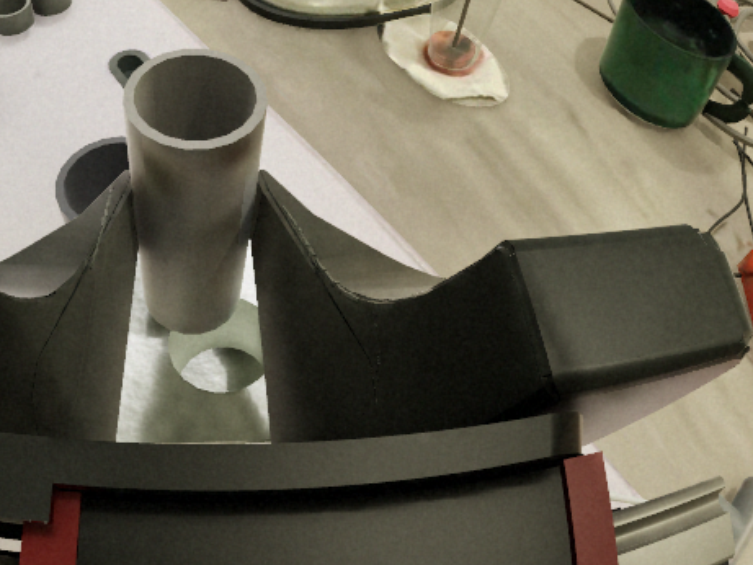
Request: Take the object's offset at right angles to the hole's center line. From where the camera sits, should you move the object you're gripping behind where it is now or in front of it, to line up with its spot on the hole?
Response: In front
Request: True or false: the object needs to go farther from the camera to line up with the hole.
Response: False
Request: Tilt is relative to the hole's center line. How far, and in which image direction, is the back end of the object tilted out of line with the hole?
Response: 3° to the right
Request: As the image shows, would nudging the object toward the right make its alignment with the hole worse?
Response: No
